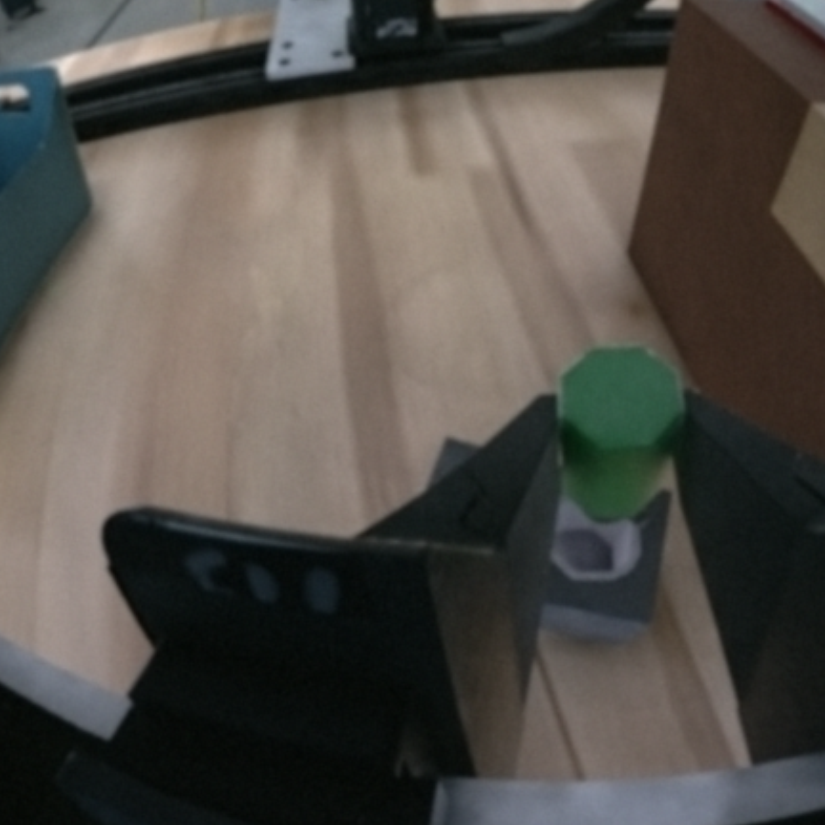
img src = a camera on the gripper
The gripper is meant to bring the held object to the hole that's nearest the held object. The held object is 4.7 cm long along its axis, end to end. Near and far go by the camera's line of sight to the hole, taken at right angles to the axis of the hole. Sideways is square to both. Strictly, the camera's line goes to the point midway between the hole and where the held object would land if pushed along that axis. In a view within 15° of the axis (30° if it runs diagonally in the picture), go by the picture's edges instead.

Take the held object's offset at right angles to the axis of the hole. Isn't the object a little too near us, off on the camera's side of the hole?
No
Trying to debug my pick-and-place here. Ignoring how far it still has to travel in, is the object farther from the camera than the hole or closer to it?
Farther
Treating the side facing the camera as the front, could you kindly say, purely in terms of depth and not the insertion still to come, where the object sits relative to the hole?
Behind it
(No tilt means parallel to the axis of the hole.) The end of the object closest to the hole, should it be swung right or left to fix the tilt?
It should be swung left.
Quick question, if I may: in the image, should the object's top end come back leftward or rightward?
It should come back 6° rightward.
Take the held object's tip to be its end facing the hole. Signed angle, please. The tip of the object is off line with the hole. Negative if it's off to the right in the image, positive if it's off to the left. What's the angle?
-6°
